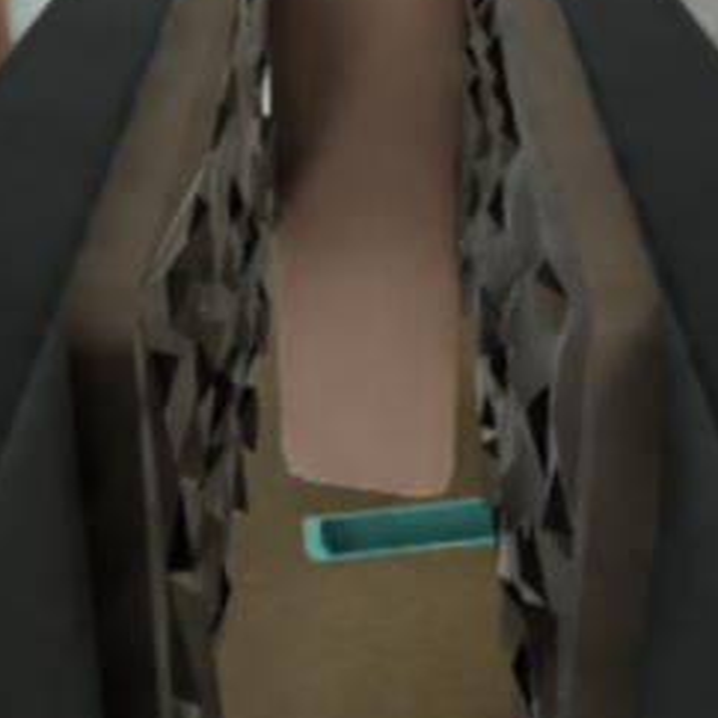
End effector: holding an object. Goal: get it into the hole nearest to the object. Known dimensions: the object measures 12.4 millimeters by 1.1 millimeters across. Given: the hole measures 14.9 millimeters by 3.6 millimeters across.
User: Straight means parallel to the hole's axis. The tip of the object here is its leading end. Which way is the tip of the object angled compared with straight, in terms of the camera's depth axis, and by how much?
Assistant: Toward the camera, 3.0°
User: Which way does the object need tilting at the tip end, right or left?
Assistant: Right
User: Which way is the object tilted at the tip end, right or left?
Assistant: Left
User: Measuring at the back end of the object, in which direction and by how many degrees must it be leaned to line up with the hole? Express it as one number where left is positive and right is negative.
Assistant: +11.1°
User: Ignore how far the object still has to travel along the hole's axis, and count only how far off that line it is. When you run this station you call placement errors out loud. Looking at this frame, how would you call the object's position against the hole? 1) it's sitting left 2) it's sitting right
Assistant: 1
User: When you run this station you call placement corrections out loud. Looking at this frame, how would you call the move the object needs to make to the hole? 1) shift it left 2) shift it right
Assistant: 2
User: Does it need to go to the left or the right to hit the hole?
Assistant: right
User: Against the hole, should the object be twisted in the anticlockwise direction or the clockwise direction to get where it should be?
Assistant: anticlockwise
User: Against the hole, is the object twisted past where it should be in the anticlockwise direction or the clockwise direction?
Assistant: clockwise
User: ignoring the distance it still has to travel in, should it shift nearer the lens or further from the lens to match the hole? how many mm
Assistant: further from the lens, 5 mm
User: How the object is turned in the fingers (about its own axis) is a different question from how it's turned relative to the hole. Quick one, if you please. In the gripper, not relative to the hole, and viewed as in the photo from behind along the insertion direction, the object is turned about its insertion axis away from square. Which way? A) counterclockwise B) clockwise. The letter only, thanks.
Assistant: B
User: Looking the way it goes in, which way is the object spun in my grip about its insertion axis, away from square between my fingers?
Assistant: Clockwise
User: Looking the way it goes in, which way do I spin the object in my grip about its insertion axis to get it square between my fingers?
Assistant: Counterclockwise
